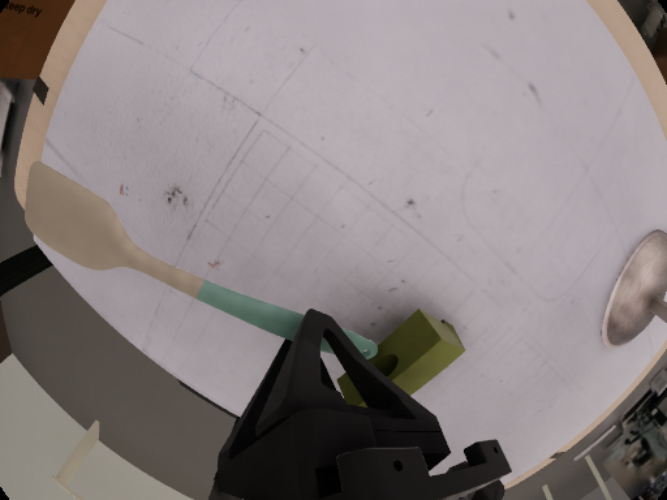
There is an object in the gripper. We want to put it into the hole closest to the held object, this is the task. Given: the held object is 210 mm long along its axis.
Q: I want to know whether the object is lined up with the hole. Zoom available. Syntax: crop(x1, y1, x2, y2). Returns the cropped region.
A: crop(320, 300, 460, 440)
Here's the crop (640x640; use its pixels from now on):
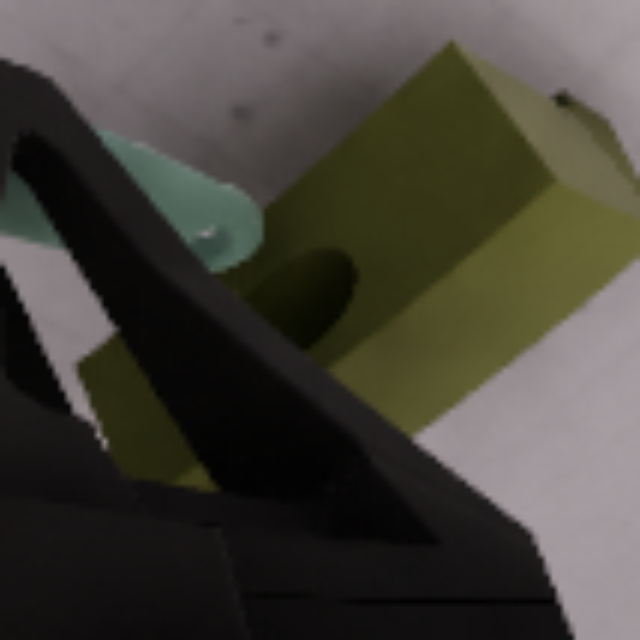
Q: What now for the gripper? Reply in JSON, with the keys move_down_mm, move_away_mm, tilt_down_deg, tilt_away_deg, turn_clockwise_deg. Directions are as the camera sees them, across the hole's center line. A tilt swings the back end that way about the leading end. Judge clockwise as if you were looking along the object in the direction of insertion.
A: {"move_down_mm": 7.7, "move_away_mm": -5.9, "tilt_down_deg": 1, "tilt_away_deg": -12, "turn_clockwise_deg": 0}
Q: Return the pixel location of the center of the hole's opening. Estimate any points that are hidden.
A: (287, 312)
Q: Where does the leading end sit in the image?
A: (252, 244)
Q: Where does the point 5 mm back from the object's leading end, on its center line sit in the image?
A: (224, 236)
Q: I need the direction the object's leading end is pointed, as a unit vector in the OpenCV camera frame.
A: [0.80, 0.42, 0.42]
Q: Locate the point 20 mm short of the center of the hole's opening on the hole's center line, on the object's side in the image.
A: (193, 291)
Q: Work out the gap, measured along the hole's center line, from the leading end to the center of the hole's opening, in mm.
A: 3.6 mm
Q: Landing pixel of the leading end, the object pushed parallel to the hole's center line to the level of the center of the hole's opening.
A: (268, 249)
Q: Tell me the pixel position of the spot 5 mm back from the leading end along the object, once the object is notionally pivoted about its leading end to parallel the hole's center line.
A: (230, 238)
